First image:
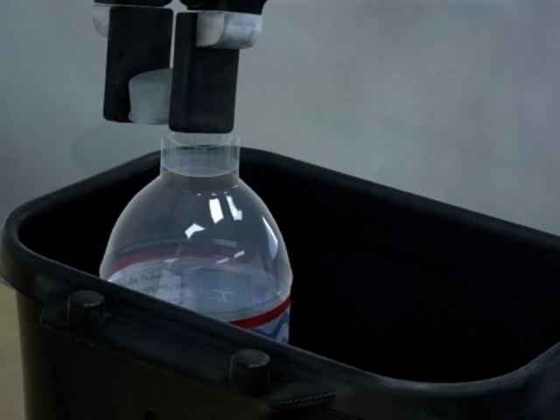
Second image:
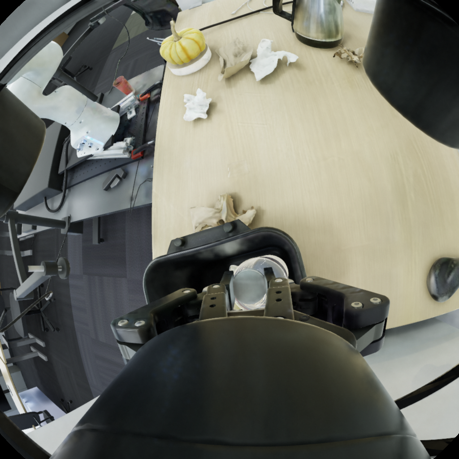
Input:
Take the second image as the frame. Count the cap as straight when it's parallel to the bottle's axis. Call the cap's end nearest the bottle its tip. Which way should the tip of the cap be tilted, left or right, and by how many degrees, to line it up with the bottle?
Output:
Right, 8.9 degrees
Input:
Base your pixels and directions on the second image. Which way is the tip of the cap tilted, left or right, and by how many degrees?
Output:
Left, 8.9 degrees
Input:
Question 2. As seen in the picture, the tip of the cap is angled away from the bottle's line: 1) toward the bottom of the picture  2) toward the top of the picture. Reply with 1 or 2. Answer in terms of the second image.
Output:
1
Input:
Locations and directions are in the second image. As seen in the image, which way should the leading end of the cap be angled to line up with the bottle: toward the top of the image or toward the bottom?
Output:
top
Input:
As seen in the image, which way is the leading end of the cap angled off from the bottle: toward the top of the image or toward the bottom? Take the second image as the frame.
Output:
bottom
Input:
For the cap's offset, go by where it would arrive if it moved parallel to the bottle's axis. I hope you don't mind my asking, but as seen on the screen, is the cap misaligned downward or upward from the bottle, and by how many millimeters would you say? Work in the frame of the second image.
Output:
Upward, 10.3 mm
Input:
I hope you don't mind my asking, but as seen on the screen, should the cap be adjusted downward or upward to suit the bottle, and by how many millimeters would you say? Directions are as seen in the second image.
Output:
Downward, 10.3 mm
